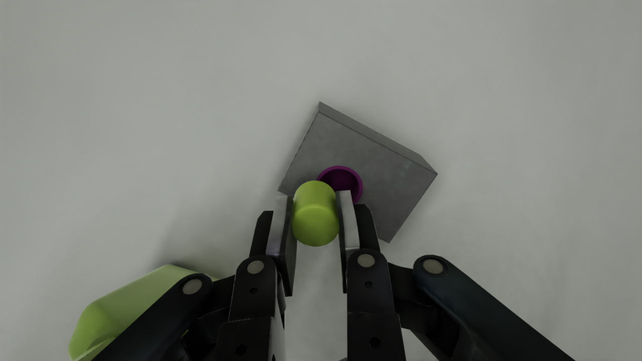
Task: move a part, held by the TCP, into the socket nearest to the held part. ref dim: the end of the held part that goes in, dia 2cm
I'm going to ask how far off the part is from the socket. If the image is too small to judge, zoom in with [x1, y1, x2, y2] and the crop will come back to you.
[230, 120, 390, 280]
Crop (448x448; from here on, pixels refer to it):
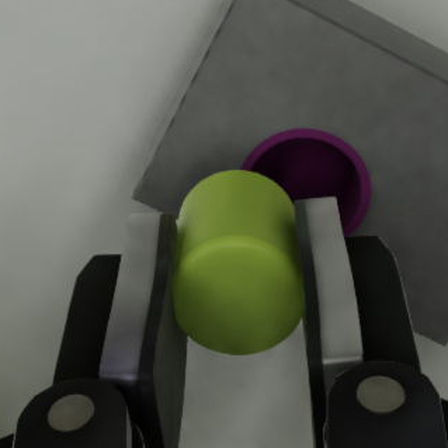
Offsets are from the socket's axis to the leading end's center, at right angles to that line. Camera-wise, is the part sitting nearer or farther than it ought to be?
nearer
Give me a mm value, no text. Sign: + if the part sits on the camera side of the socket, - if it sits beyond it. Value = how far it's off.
2.8
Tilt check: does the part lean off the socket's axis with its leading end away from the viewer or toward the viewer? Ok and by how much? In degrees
1° toward
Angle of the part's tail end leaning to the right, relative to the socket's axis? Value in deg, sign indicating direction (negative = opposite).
0
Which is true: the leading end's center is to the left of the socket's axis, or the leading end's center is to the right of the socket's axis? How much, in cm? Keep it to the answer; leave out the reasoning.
1.16 cm left
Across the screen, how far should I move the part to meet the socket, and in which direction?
11.6 mm to the right
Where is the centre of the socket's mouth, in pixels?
[303, 191]
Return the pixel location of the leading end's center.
[238, 223]
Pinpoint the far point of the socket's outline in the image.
[303, 243]
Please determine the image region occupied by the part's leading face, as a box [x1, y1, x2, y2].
[179, 169, 297, 276]
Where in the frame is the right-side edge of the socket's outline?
[361, 190]
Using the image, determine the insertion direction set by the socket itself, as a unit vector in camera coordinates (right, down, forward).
[0.01, -0.37, 0.93]
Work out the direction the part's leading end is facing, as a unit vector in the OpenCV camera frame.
[0.01, -0.38, 0.92]
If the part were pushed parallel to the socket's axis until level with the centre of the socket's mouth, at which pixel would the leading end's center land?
[241, 178]
